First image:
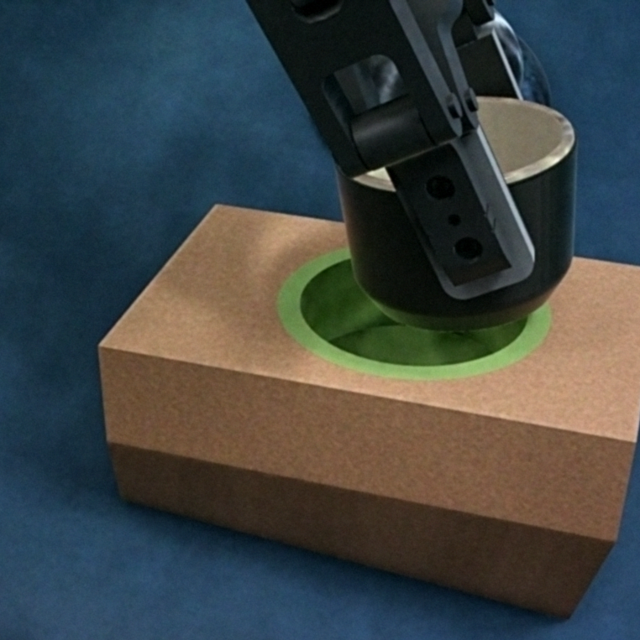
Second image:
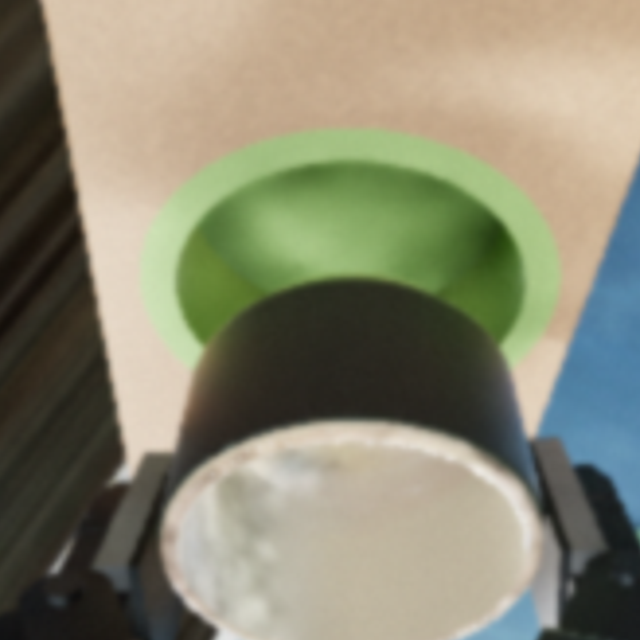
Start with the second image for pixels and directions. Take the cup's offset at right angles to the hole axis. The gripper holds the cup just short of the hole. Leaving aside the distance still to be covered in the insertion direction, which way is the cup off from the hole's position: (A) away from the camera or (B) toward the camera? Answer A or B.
A
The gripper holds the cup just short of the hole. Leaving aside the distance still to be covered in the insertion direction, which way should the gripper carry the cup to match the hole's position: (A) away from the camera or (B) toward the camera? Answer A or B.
B
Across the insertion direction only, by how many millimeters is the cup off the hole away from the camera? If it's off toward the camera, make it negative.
+13 mm
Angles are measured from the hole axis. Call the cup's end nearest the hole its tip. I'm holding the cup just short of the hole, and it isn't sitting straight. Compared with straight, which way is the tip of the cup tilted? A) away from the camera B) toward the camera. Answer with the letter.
A
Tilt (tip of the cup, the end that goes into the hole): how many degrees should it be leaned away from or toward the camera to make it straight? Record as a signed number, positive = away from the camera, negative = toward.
-8.3°
